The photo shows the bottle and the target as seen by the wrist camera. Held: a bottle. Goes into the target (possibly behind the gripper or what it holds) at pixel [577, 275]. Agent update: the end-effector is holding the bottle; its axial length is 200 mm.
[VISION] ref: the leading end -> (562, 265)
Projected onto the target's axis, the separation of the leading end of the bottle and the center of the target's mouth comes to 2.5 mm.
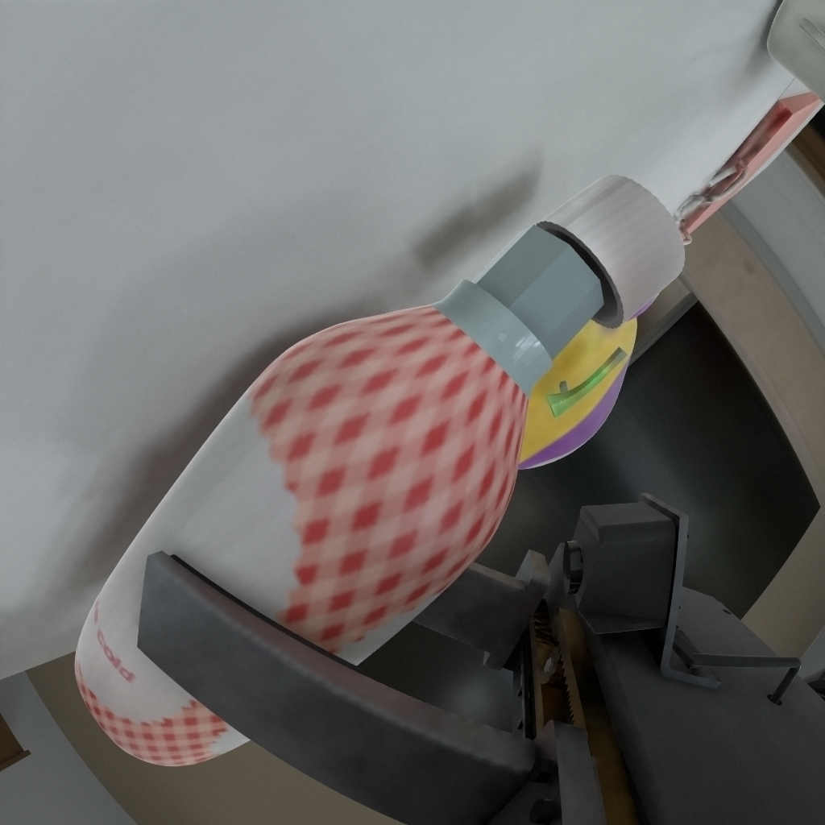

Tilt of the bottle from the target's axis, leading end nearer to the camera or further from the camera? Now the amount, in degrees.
1° nearer
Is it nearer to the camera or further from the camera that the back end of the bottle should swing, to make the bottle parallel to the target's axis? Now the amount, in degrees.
1° nearer
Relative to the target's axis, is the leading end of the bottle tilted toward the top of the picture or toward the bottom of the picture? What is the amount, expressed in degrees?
8° up
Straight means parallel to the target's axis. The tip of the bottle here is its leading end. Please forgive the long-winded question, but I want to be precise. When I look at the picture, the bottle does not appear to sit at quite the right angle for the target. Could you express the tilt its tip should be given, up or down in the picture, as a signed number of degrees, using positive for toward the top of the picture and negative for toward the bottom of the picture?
-8°
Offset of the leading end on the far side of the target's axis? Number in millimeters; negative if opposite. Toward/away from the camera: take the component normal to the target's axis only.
-2.6
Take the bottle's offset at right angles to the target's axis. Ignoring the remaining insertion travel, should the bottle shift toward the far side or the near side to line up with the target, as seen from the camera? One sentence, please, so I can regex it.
It should shift toward the far side.
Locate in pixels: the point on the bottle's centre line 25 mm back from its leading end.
(487, 344)
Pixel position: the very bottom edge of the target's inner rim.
(611, 321)
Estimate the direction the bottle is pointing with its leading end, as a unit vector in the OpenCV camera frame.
[0.69, -0.71, -0.14]
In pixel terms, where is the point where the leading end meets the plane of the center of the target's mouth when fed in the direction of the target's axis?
(569, 259)
